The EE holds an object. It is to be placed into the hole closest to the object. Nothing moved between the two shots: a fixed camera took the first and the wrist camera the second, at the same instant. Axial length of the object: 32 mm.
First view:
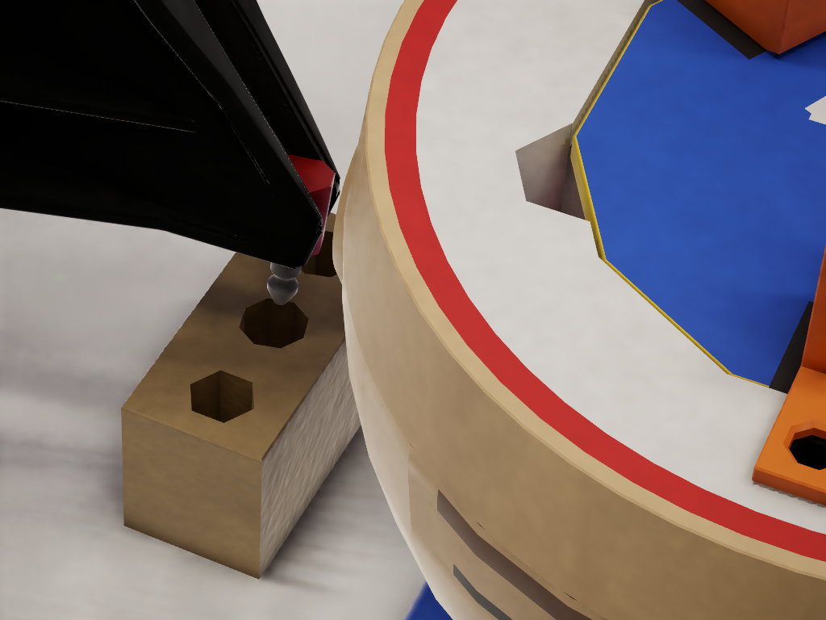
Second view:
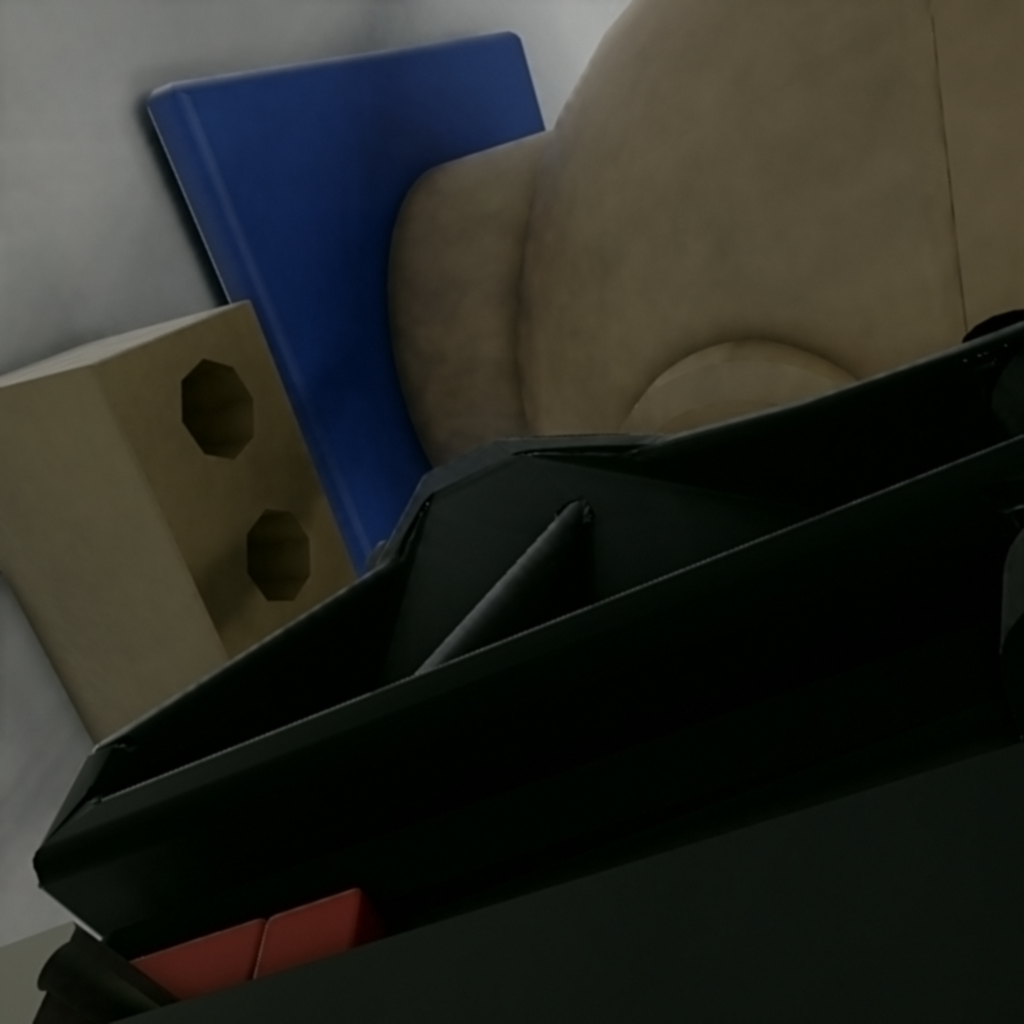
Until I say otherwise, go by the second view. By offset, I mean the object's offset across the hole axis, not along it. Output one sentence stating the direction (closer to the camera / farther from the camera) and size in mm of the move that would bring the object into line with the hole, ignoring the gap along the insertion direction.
Move it 5.2 mm closer to the camera.
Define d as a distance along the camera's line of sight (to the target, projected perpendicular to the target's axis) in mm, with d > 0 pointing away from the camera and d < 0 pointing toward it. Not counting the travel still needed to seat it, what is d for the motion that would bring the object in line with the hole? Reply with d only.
-5.2
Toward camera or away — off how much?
5.2 mm away from the camera.
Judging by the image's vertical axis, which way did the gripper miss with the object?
Down
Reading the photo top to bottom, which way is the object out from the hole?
Toward the bottom
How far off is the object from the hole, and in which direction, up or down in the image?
2.9 mm down
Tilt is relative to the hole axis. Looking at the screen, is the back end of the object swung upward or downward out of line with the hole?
upward
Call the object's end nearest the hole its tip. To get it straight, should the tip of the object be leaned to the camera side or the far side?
Lean it 1.9° to the camera side.
